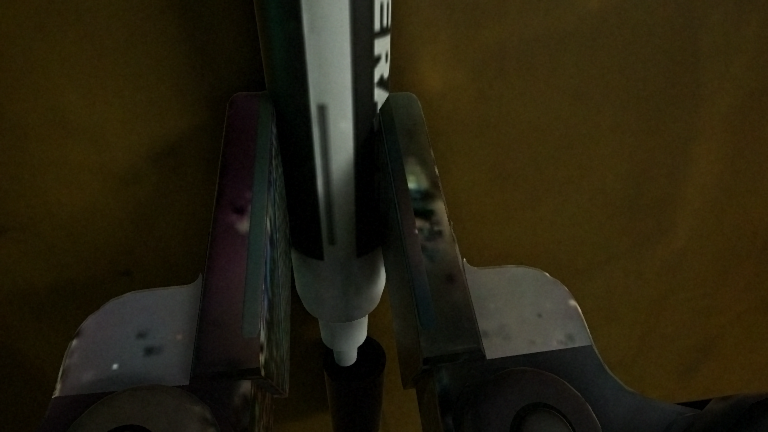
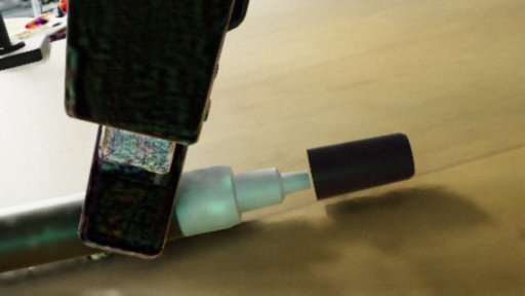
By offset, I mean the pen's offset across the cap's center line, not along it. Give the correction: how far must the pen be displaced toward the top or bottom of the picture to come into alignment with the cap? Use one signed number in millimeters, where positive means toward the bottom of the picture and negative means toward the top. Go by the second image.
-0.9 mm
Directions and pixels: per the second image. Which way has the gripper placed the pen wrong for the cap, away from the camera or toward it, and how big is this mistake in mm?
Toward the camera, 1.8 mm.
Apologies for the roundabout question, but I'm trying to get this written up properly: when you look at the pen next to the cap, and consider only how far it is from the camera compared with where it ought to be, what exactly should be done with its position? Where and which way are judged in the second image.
Move it farther from the camera
